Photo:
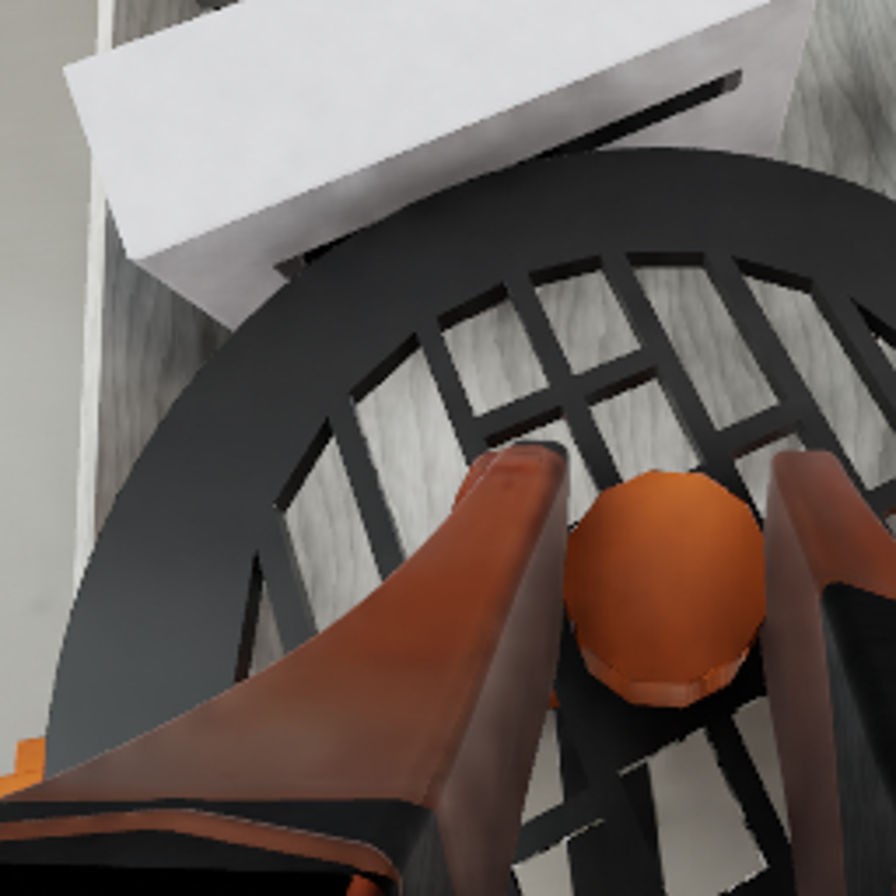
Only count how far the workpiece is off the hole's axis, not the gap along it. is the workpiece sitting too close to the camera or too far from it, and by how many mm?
too close to the camera, 8.9 mm

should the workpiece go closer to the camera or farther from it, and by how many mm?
farther from the camera, 8.9 mm

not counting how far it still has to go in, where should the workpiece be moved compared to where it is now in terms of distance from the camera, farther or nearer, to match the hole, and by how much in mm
farther, 8.9 mm

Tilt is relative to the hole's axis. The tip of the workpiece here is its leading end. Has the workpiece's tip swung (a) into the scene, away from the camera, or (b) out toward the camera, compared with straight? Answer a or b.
a

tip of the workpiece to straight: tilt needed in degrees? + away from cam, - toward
-10°

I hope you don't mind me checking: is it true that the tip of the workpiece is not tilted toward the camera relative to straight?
Yes

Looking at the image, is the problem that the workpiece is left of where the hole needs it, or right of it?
It's left of it.

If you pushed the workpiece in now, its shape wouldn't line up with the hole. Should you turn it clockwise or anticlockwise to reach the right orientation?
Turn it anticlockwise.

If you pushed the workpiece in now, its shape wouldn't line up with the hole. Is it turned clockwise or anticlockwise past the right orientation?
It's turned clockwise past it.

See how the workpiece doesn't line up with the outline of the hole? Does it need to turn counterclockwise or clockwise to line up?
counterclockwise
